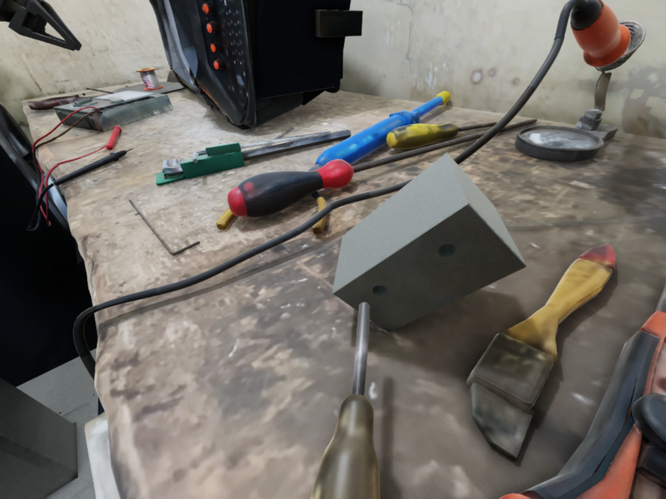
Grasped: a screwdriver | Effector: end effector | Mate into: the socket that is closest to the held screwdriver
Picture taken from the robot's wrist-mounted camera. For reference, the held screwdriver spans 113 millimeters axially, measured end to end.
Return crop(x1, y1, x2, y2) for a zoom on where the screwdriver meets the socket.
crop(320, 270, 450, 400)
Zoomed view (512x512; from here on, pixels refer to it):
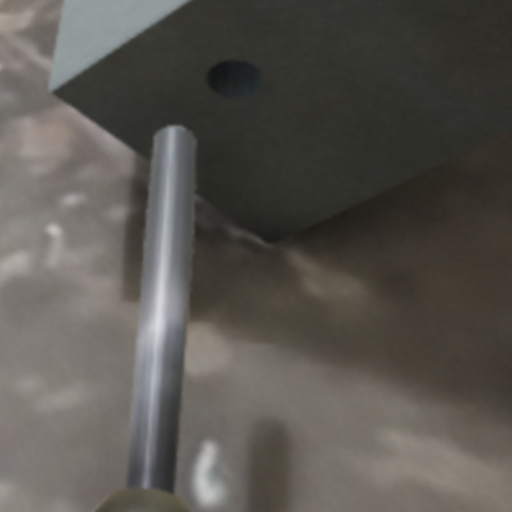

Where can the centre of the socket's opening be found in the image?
(234, 79)

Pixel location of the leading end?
(175, 133)

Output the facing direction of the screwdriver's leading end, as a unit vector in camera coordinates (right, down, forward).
[0.12, -0.70, 0.71]

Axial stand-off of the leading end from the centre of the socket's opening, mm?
11.4 mm

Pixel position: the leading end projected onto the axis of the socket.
(233, 157)

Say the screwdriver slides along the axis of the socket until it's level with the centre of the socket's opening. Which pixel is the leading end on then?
(180, 55)

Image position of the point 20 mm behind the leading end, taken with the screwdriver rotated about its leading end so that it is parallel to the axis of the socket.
(164, 298)

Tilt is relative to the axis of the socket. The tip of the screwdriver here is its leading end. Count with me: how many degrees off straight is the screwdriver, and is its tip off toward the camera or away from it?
5 degrees, toward the camera.

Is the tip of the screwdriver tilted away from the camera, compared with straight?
No

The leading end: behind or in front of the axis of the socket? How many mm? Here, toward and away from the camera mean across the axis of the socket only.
in front, 3.4 mm

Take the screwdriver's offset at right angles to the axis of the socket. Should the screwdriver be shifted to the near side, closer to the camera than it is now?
No
